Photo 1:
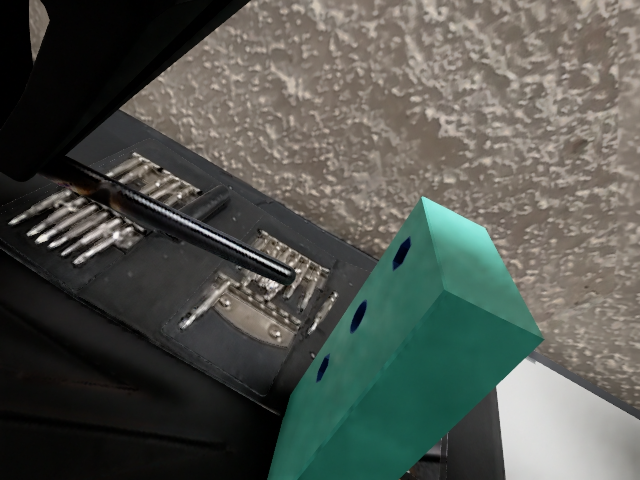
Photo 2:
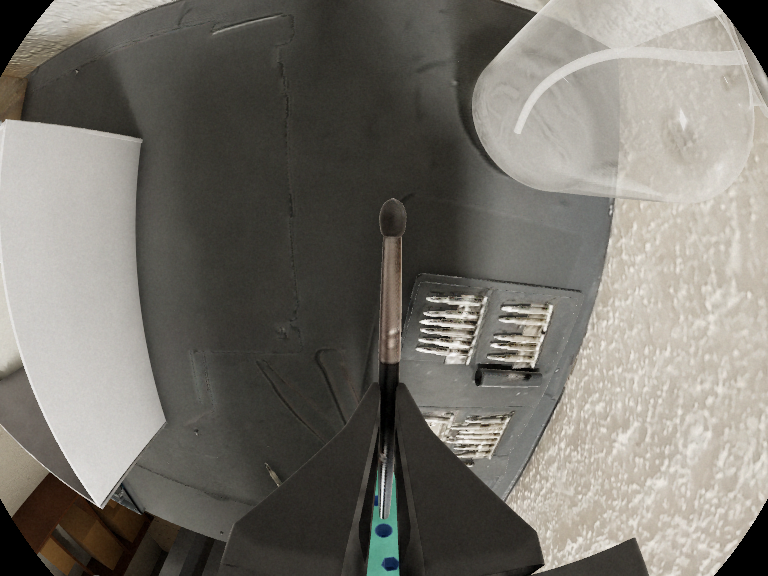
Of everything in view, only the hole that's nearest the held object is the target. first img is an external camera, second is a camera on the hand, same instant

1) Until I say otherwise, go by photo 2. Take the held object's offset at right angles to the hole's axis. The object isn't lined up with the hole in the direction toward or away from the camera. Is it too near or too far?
Too near
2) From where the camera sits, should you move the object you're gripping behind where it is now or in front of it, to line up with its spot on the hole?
Behind
